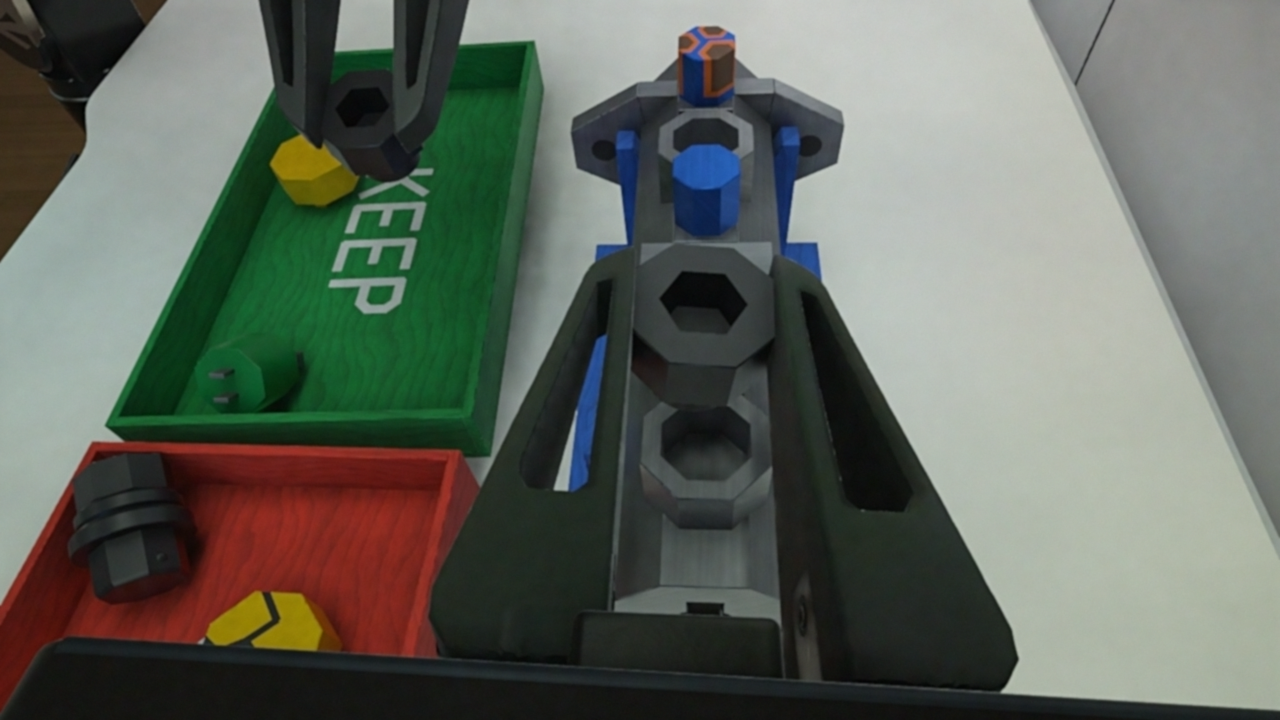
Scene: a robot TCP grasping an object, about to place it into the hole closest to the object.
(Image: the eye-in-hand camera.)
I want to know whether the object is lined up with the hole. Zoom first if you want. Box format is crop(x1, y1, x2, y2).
crop(530, 260, 850, 580)
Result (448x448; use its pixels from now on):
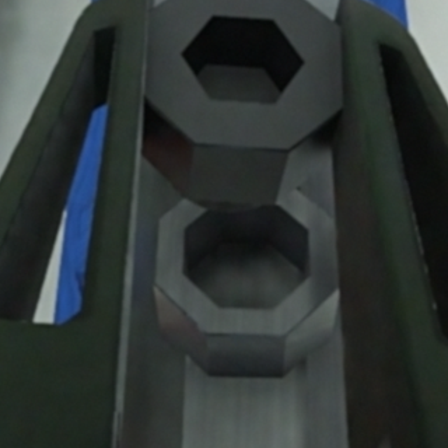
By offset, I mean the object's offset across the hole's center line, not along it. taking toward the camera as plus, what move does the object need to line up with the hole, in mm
+4 mm
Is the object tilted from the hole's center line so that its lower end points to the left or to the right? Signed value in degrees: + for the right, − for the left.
-6
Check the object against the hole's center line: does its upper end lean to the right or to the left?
right
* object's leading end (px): (225, 158)
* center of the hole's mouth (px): (246, 251)
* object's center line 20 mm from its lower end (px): (241, 63)
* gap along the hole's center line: 18 mm
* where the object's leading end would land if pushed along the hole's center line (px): (226, 226)
